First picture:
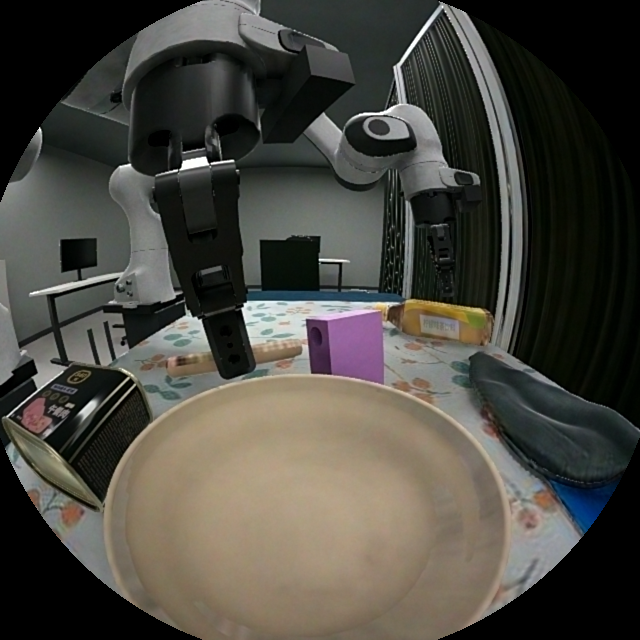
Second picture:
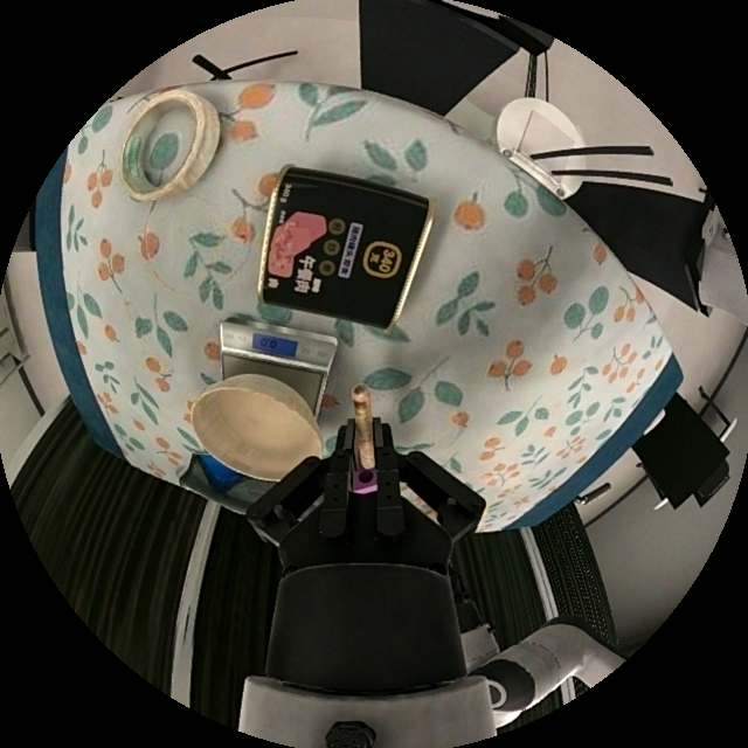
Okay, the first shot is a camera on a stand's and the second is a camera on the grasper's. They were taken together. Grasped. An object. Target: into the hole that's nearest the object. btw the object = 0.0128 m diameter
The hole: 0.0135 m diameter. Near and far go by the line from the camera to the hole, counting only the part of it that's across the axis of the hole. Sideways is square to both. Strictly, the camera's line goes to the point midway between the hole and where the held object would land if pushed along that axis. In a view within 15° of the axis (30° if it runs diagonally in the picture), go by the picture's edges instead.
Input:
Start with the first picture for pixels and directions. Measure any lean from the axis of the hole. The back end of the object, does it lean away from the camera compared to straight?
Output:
Yes

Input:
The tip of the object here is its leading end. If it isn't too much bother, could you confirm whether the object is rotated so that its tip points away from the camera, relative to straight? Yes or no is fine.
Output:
No

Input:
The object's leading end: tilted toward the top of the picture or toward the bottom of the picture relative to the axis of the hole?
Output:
down

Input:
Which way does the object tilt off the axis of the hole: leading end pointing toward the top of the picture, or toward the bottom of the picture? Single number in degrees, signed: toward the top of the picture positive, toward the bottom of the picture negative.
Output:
-2

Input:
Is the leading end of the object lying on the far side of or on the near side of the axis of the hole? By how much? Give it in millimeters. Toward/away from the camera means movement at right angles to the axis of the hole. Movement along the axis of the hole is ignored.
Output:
far side, 7.6 mm

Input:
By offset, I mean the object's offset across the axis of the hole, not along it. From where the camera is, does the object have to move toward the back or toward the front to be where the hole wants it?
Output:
front

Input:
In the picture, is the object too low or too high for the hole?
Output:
It's too low in the picture.
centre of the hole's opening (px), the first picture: x=316, y=336
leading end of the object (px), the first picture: x=300, y=346
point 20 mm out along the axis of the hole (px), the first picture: x=289, y=342
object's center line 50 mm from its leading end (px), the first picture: x=223, y=359
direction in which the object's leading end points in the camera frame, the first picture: [0.90, -0.13, 0.43]
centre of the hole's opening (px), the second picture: x=365, y=476
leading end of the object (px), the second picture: x=369, y=464
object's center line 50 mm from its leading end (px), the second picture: x=364, y=425
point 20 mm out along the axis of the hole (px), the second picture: x=360, y=464
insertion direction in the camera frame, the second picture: [0.22, 0.79, 0.58]
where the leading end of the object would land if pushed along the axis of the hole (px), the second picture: x=371, y=469
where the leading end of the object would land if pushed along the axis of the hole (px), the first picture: x=311, y=343
